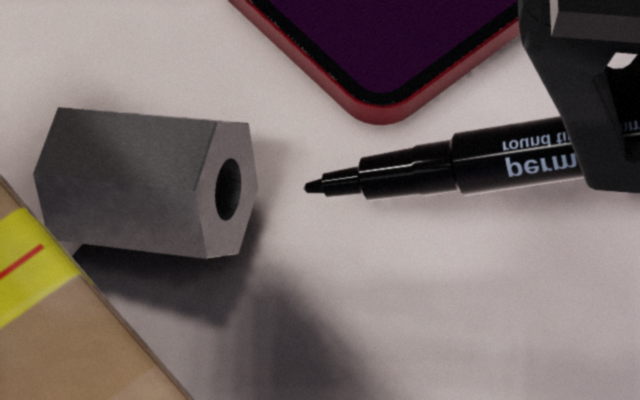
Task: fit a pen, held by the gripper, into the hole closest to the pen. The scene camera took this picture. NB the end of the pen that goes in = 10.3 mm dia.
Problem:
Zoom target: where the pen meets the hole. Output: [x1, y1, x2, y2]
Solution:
[170, 10, 490, 330]
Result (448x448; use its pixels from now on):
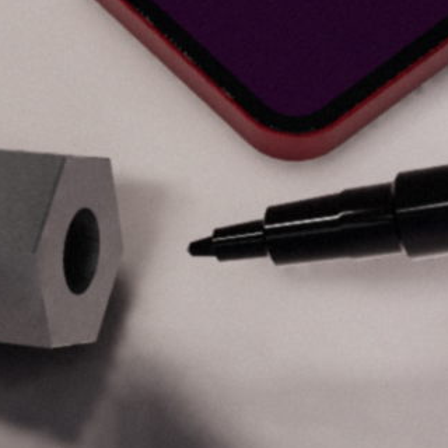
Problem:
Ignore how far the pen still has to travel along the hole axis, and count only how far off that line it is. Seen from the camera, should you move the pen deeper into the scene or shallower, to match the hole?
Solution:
Deeper
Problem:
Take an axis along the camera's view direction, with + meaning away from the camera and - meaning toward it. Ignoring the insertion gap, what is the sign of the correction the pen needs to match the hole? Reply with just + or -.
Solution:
+
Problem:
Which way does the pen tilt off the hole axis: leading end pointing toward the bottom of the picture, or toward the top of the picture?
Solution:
Down
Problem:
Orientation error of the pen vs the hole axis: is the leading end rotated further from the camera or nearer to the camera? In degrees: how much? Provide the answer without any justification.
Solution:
Nearer, 4°
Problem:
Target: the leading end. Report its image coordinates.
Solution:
[186, 250]
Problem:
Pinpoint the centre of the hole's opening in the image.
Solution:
[81, 251]
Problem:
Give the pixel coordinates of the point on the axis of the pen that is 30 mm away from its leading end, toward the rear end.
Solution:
[363, 222]
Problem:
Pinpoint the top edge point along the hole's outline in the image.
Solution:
[86, 207]
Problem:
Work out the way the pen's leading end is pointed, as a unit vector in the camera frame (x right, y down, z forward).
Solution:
[-0.95, 0.15, 0.28]
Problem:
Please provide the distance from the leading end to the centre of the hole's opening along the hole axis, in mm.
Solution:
19.9 mm
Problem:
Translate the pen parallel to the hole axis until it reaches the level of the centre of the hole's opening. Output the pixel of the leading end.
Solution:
[75, 239]
